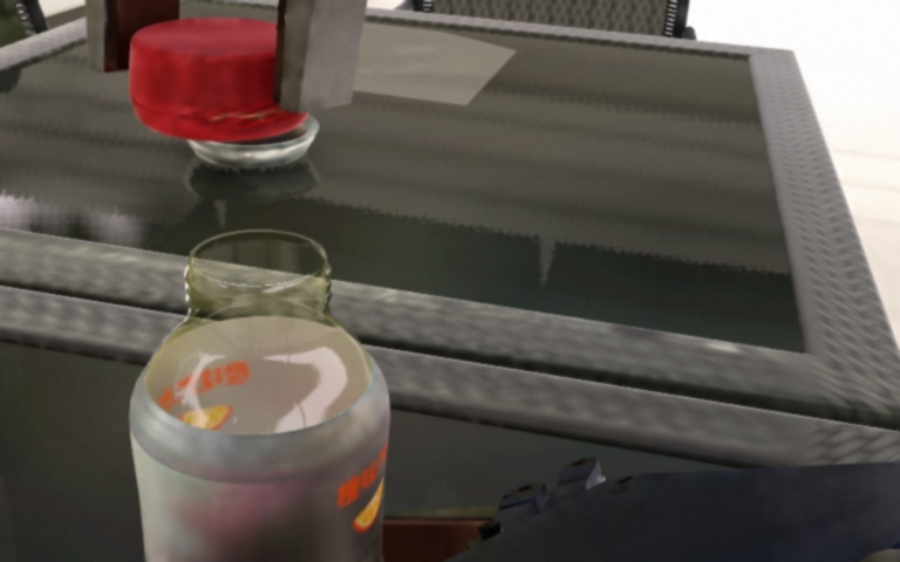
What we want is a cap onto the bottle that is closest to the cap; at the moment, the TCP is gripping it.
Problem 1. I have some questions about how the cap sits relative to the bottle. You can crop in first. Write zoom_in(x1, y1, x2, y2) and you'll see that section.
zoom_in(20, 0, 460, 440)
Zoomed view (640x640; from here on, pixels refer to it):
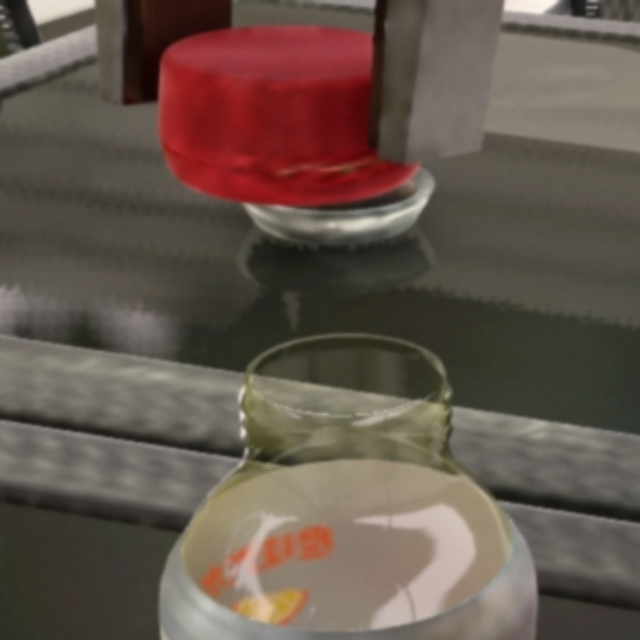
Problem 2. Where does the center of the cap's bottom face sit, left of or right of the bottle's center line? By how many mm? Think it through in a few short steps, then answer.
Leading end at [296, 168], bottle at [346, 373]
Gap along the axis ≈ 25.8 mm
Pushed straight on, it lands at [303, 324]
Its miss has a component of 41.6 px left
Scale that way ≈ 6.59 px/mm
Offset = 41.6 / 6.59 = 6.3 mm
So: left, 6.3 mm
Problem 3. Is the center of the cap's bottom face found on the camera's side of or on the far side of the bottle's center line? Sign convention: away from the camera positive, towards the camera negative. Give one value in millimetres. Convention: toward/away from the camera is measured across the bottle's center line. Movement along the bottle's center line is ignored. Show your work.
Leading end at [296, 168], bottle at [346, 373]
Gap along the axis ≈ 25.8 mm
Pushed straight on, it lands at [303, 324]
Its miss has a component of 49.9 px away from the camera
Scale that way ≈ 2.64 px/mm
Offset = 49.9 / 2.64 = 18.9 mm
So: 18.9
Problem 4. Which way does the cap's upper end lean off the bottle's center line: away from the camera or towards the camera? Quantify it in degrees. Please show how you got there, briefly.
Leading end at [296, 168]
10 mm back along its center line: [293, 104]
If it were straight, that would be at [293, 103]
The difference has a component of 0.1 px towards the camera
At about 1.77 px/mm, that's 0.1 / 1.77 = 0.1 mm
Its upper end leans asin(0.1 / 10) = 1° that way, so its leading end points away from the camera
So: towards, 1 deg
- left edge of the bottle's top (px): [243, 376]
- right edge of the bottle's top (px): [446, 370]
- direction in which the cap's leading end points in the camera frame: [-0.06, 0.89, 0.45]
